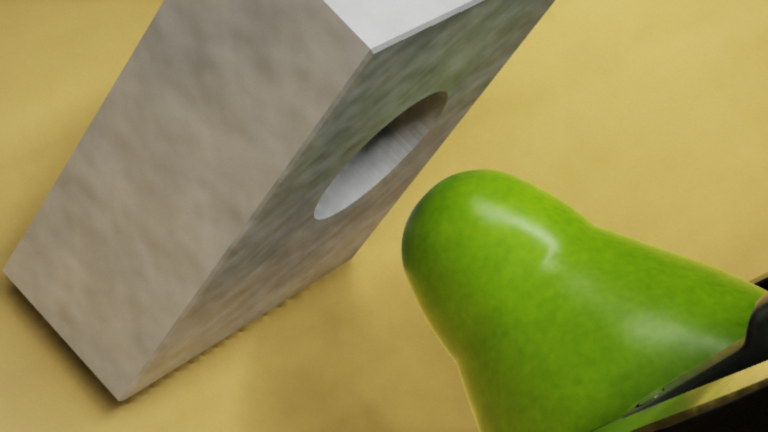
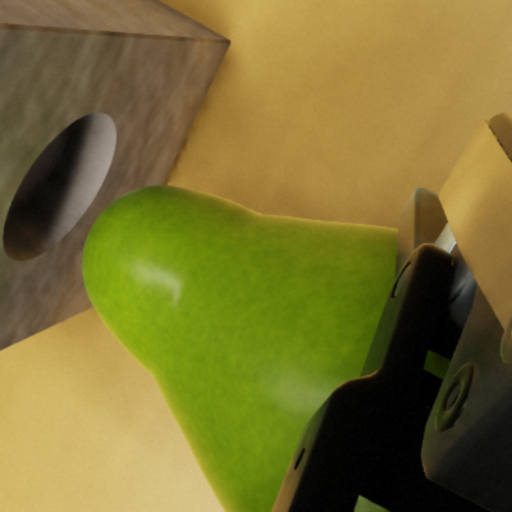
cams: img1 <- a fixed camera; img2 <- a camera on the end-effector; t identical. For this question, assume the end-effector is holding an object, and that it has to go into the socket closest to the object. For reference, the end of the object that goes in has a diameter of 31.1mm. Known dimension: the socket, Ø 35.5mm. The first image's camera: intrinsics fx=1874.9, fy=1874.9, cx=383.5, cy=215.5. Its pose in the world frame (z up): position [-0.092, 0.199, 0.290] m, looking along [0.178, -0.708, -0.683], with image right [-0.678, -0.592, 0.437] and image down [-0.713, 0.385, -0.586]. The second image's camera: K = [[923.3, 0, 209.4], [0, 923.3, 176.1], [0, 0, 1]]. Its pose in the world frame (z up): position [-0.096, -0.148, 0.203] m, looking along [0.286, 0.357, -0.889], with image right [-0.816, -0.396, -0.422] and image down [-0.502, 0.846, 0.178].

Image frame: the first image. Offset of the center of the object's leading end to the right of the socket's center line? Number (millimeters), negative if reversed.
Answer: 1.4

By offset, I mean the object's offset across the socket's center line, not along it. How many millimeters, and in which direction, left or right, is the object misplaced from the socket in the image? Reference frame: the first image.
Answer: 1.4 mm, right

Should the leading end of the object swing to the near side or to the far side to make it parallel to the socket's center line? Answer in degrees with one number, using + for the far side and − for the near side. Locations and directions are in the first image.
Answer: -1

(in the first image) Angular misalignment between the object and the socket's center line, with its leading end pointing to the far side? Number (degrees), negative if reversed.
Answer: 1

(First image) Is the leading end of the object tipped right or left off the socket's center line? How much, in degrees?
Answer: 1 degree left

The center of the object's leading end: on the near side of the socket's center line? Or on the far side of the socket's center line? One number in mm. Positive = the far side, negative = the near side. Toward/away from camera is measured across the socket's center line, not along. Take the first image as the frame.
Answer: -2.0

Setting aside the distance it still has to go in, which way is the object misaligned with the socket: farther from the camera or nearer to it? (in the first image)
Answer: Nearer
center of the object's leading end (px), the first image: (428, 195)
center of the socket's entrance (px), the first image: (381, 156)
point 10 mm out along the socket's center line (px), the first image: (416, 192)
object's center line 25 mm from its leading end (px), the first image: (519, 287)
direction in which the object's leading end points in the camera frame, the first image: [-0.69, -0.70, 0.19]
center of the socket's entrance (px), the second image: (62, 188)
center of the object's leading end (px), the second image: (103, 224)
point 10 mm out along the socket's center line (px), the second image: (100, 212)
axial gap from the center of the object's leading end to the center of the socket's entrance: 12.5 mm
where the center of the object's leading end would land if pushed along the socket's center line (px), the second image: (55, 192)
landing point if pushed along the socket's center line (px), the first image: (385, 149)

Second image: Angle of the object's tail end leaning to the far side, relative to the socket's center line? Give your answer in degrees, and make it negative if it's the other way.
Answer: -1
